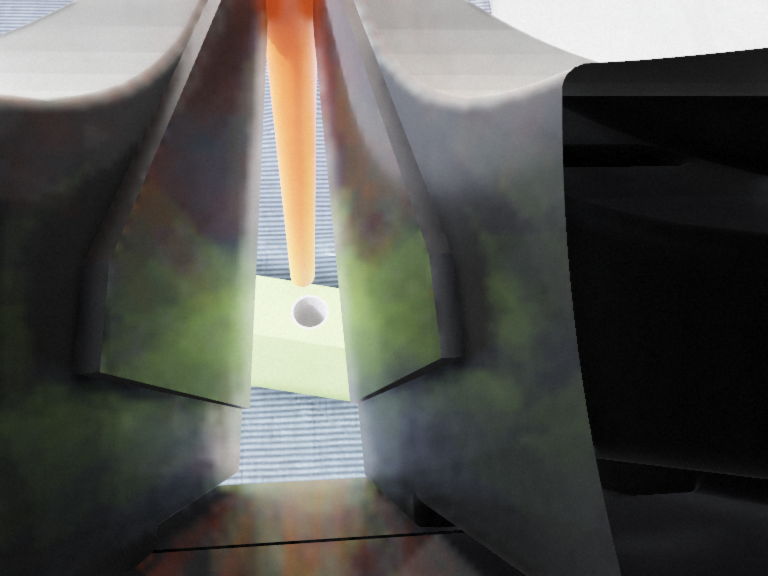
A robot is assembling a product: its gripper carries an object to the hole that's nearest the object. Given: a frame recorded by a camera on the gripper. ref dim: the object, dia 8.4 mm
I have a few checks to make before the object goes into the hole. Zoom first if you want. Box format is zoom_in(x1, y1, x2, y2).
zoom_in(210, 200, 370, 360)
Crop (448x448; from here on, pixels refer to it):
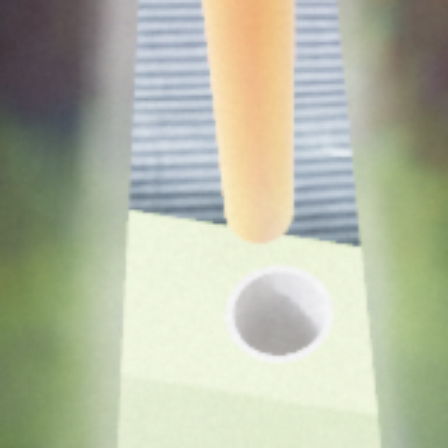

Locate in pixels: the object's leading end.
(259, 212)

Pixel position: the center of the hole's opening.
(279, 313)

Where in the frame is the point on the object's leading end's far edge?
(256, 180)

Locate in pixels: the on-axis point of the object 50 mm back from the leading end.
(252, 77)

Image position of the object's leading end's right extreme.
(292, 209)

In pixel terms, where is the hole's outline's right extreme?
(325, 309)

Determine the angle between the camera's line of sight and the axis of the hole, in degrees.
26 degrees

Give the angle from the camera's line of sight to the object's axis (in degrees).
16 degrees

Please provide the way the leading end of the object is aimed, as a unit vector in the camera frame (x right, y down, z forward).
[-0.10, 0.26, 0.96]

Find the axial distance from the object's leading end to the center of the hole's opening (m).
0.0240 m

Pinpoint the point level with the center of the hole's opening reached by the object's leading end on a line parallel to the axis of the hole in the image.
(266, 296)

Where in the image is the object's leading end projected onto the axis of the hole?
(273, 230)

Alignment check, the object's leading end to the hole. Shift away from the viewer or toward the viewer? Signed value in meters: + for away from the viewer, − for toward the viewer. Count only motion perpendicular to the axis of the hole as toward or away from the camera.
-0.0027

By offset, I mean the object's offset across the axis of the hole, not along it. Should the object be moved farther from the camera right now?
No

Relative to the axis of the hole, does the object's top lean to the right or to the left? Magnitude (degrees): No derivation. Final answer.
right, 1 degree

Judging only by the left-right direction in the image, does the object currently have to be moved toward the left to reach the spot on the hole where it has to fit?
No

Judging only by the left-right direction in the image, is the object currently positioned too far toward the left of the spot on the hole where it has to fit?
Yes

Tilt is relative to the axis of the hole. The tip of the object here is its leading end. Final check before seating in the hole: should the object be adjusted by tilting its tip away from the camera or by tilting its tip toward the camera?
It should be adjusted by tilting its tip 13° toward the camera.

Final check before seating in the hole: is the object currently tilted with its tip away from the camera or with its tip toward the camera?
It is tilted with its tip 13° away from the camera.
